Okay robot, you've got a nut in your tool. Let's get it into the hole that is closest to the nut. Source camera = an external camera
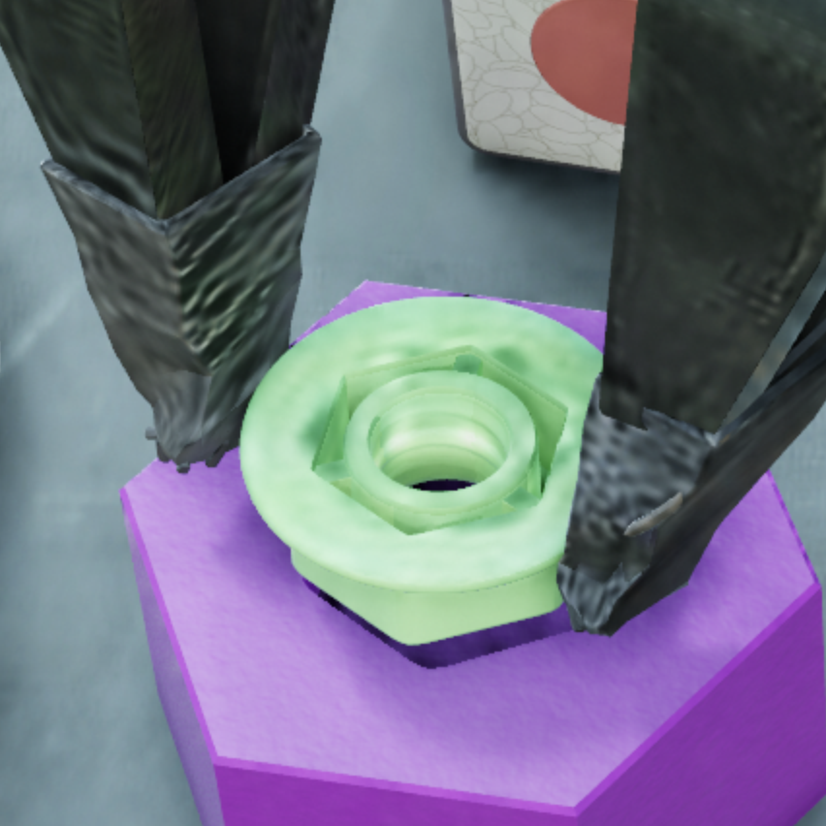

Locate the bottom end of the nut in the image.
(444, 534)
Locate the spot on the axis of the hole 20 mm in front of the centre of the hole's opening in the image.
(449, 391)
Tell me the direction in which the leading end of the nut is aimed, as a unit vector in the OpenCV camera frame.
[-0.01, 0.69, 0.72]
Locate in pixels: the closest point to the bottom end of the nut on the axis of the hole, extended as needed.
(463, 512)
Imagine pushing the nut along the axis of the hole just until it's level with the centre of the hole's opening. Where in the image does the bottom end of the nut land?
(447, 556)
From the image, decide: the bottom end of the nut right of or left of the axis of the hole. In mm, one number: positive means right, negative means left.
-1.9
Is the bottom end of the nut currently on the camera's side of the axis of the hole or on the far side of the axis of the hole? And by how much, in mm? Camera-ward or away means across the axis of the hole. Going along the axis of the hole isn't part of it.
camera's side, 2.3 mm
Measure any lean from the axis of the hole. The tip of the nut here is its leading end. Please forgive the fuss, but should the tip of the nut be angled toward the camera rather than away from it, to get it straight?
No
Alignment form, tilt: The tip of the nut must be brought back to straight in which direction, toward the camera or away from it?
The tip must be brought back 4° away from the camera.
